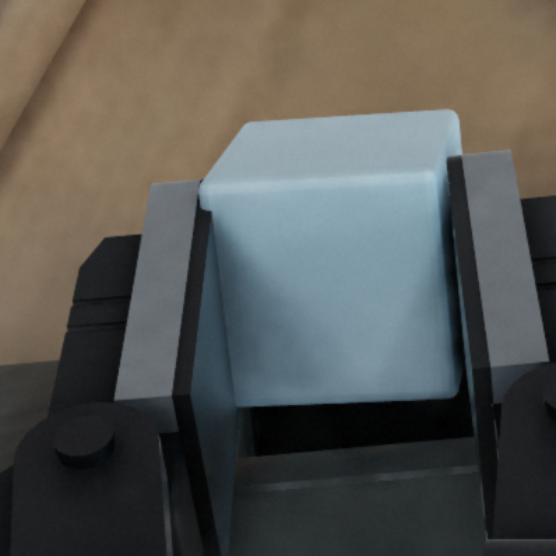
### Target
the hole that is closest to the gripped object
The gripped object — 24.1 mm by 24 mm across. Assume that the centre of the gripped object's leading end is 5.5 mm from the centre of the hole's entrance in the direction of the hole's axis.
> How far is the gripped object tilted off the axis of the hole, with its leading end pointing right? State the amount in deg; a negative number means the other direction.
0
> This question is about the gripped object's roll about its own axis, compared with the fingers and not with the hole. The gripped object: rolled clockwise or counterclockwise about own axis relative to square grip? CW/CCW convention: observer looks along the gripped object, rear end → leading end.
Clockwise
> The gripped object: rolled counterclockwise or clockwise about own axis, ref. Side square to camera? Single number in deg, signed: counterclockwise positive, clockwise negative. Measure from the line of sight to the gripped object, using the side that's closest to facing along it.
-10
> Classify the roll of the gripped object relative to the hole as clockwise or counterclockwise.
Clockwise
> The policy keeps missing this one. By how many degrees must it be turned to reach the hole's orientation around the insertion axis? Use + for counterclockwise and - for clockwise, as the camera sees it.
8°
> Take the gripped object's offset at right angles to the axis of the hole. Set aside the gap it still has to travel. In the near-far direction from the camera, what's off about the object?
It's too near the camera.
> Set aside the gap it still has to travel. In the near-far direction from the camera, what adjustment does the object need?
Move it farther from the camera.
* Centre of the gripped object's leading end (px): [356, 361]
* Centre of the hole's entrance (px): [358, 397]
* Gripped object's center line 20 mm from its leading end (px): [337, 181]
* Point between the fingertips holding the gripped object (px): [342, 278]
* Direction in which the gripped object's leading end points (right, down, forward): [0.10, 0.96, 0.25]
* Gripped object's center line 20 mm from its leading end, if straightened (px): [337, 180]
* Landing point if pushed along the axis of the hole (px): [361, 409]
